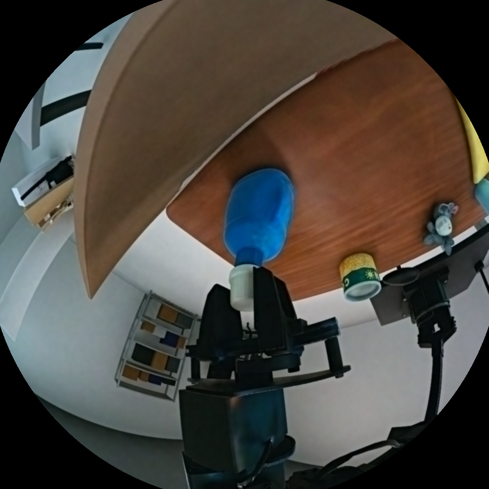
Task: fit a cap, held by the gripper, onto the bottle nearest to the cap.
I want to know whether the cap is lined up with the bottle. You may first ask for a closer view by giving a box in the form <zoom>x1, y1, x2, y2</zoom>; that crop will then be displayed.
<zoom>190, 230, 290, 330</zoom>
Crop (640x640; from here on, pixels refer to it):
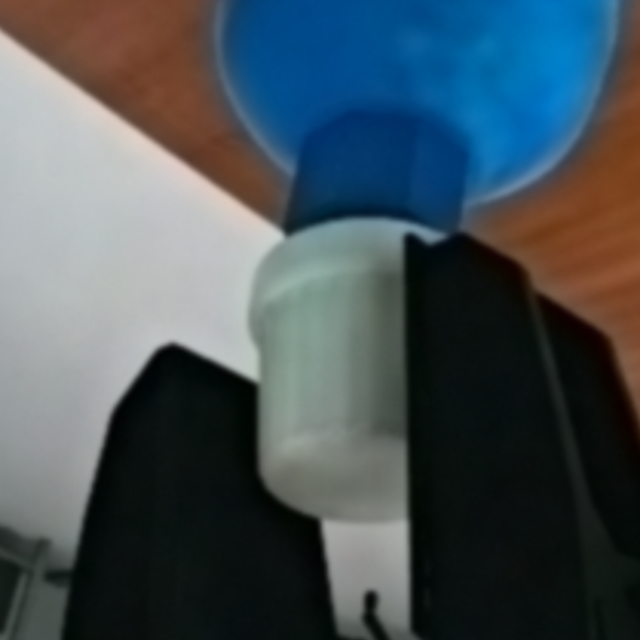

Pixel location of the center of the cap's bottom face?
(370, 290)

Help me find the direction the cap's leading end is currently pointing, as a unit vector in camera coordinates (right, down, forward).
[0.03, -0.68, 0.73]

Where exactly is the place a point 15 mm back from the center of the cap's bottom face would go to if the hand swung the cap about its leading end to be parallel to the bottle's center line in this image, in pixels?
(347, 412)

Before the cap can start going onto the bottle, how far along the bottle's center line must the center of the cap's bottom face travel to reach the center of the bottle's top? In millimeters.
4.3 mm

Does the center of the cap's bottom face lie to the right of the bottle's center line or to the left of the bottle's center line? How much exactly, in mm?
0.6 mm right

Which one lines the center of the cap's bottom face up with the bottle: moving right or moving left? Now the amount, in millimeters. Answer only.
0.6 mm left

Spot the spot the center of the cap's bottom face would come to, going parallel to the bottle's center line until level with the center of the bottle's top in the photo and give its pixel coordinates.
(375, 257)

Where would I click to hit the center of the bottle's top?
(370, 256)

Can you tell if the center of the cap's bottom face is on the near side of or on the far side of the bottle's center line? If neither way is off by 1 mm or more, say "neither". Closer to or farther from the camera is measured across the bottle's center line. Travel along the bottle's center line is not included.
neither

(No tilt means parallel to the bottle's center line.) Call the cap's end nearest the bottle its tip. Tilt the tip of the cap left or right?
Right

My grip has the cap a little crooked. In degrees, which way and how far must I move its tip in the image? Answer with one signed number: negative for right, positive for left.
-7°

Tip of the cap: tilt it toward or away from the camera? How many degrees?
Toward, 6°

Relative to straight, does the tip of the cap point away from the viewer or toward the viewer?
away

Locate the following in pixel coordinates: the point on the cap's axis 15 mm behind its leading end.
(366, 407)
